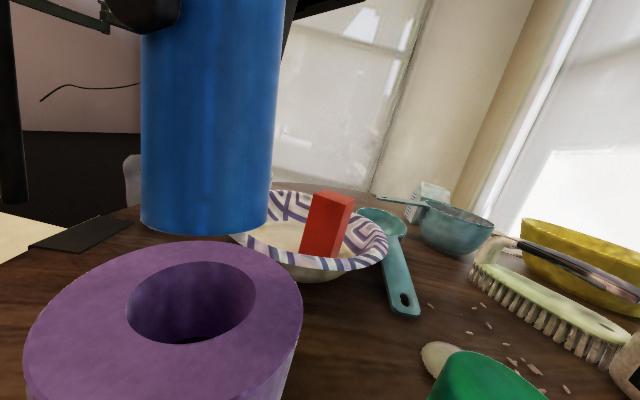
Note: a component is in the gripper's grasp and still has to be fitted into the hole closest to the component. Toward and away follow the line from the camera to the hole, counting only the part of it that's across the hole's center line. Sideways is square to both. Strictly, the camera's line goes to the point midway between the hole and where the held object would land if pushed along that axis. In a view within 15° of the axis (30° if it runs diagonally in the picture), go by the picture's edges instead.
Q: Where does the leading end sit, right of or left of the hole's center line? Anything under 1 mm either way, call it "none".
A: none

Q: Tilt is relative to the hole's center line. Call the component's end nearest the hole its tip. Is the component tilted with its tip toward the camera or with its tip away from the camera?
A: It's tilted 10° with its tip toward the camera.

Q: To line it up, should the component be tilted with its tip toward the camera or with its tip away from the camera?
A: Tilt it 10° with its tip away from the camera.
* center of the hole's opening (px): [199, 293]
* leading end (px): [210, 219]
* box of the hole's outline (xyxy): [125, 261, 256, 344]
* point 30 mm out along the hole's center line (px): [211, 200]
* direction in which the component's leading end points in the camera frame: [-0.11, 0.98, 0.15]

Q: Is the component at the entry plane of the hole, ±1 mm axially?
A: no
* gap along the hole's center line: 24.7 mm
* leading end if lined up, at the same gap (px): [208, 219]
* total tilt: 11°
